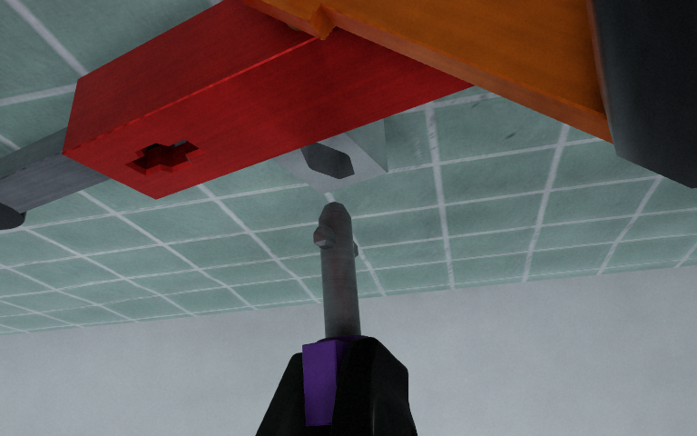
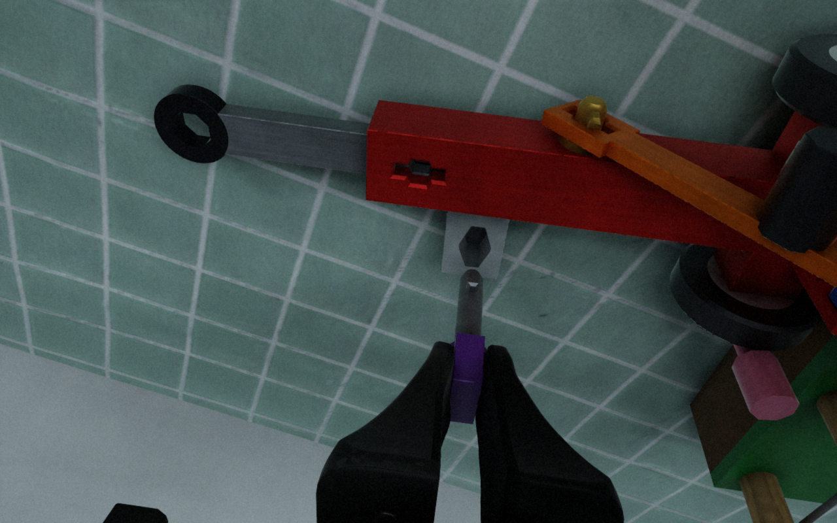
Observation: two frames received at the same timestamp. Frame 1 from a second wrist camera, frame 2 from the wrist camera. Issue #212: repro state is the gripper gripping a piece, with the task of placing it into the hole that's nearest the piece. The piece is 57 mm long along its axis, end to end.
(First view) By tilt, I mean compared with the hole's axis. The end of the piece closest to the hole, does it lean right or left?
It leans left.

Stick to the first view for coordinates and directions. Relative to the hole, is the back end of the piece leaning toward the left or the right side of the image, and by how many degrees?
Toward the right side, 2 degrees

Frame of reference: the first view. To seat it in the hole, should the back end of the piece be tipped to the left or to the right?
left

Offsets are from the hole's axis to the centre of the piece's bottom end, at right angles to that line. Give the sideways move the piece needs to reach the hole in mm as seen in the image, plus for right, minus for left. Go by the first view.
-0.9 mm

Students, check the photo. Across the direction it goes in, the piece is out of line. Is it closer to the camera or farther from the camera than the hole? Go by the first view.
Farther

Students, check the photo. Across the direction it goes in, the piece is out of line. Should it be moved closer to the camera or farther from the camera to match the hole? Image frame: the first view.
Closer

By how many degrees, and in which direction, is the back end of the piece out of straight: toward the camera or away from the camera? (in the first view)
3°, away from the camera

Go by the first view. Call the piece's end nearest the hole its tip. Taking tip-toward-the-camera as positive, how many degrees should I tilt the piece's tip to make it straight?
-3 degrees

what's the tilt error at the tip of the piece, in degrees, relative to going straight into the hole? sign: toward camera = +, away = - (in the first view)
+3°
